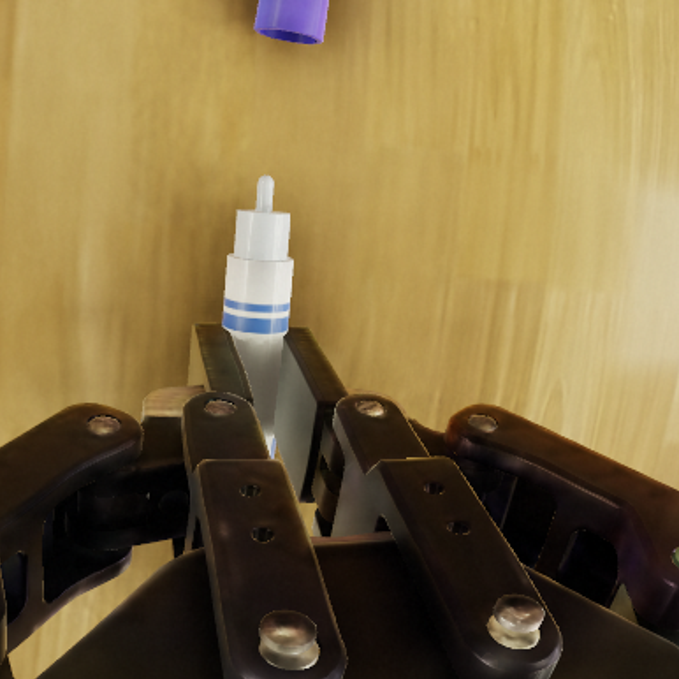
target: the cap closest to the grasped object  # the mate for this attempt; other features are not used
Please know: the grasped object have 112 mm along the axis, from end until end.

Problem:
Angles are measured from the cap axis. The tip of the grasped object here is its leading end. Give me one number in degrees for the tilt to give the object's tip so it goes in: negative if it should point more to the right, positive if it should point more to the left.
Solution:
-8°

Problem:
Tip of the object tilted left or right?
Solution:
Left

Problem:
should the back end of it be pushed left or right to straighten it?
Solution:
left

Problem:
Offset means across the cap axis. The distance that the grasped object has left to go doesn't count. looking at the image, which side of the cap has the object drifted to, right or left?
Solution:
right
